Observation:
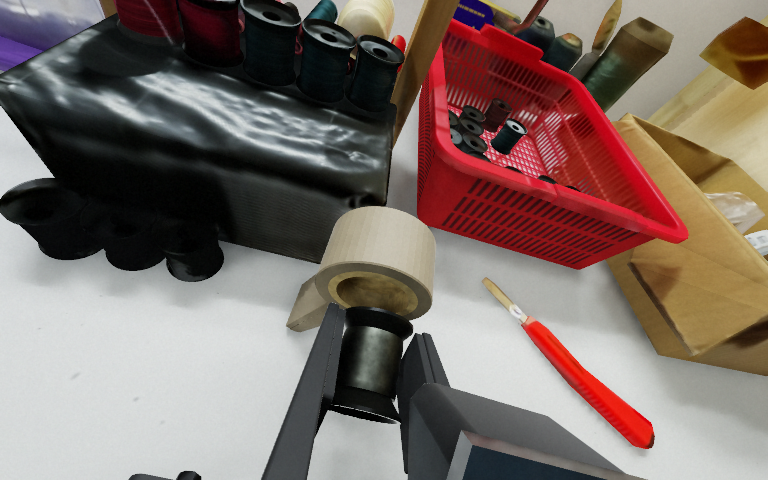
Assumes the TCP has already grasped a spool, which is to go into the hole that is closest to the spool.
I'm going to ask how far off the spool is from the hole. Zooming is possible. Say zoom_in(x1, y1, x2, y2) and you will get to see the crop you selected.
zoom_in(270, 250, 490, 470)
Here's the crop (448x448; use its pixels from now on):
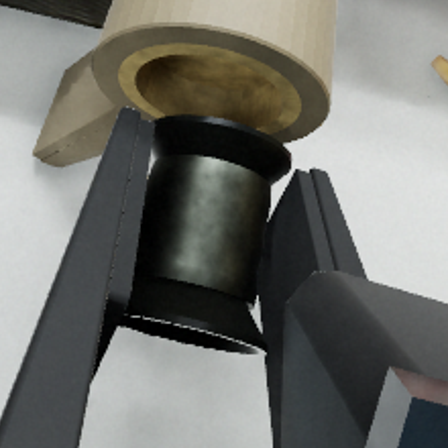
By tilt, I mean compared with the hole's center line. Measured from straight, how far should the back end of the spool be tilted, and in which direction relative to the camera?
3°, toward the camera
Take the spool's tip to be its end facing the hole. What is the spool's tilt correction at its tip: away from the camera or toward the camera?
The tip needs 3° away from the camera.
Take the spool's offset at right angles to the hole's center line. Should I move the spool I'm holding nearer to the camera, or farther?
I should move it nearer.
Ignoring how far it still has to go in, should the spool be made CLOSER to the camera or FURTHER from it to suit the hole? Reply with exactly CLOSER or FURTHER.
CLOSER
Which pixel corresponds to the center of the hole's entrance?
(208, 95)
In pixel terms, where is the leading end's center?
(218, 148)
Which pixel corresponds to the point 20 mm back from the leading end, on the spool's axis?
(196, 249)
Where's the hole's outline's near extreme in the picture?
(215, 57)
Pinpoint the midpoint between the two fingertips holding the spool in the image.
(207, 187)
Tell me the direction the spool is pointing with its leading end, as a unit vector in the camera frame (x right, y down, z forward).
[0.19, -0.79, 0.59]
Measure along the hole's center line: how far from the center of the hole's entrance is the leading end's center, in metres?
0.0086 m
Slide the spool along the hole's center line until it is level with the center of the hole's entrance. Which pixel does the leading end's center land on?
(225, 110)
